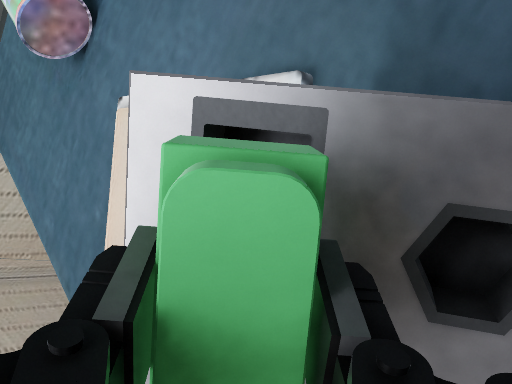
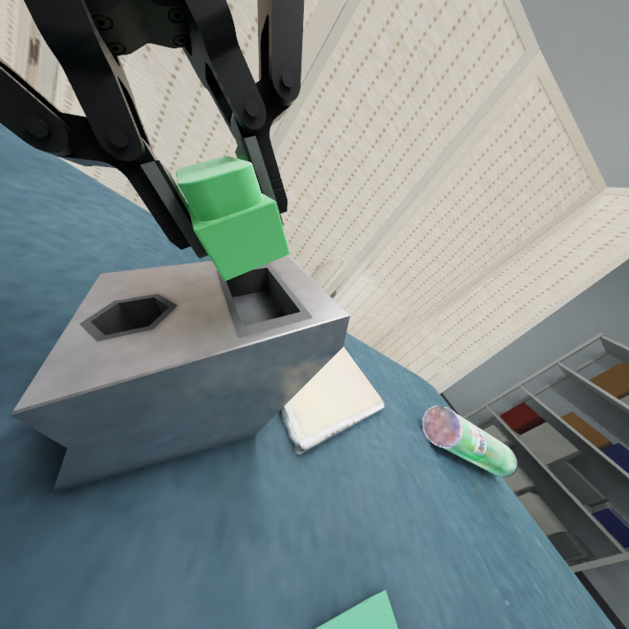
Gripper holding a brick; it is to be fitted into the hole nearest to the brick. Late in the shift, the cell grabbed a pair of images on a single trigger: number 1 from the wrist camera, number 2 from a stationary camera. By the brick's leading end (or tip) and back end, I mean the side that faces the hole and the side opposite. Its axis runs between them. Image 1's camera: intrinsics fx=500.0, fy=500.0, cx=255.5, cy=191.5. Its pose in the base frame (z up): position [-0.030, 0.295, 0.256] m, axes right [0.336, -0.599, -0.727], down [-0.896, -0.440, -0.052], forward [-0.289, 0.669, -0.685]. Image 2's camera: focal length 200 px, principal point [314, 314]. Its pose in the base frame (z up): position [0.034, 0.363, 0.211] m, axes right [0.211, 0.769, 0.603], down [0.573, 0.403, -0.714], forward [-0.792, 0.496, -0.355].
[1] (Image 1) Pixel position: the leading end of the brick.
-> [234, 270]

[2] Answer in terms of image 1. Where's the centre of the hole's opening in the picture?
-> [247, 234]

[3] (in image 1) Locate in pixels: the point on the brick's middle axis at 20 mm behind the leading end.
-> [233, 302]

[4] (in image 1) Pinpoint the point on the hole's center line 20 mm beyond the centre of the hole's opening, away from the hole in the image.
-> [228, 253]

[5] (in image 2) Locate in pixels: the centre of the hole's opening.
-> [257, 290]

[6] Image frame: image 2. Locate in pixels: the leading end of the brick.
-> [242, 243]

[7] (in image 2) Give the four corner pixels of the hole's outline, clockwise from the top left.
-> [223, 273], [267, 267], [300, 311], [242, 326]

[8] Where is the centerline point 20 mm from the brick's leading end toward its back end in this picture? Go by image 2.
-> [225, 204]

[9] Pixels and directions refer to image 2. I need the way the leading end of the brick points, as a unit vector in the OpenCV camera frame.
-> [0.16, 0.68, 0.71]

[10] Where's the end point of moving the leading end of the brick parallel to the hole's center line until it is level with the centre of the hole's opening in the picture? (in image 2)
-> [249, 292]

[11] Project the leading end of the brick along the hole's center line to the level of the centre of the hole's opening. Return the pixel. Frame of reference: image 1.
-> [264, 236]

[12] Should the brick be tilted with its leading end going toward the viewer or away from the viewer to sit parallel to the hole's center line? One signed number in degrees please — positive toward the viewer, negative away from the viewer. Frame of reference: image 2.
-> 5

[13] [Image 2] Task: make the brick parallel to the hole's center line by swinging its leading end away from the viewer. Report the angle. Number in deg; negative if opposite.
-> -5

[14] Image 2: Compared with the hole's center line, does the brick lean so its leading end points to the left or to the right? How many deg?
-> 15° right

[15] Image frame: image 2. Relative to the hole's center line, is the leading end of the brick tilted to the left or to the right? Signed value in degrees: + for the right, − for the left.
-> 15

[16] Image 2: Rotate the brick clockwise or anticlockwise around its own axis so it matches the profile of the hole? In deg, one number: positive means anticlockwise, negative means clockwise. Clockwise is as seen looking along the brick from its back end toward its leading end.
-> 0

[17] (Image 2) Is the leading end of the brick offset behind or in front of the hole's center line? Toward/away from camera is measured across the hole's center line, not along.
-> In front

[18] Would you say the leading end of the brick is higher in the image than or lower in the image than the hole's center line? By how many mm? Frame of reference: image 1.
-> 0.4 mm lower

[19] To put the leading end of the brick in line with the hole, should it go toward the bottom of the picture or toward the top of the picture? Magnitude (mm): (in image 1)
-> 0.4 mm up
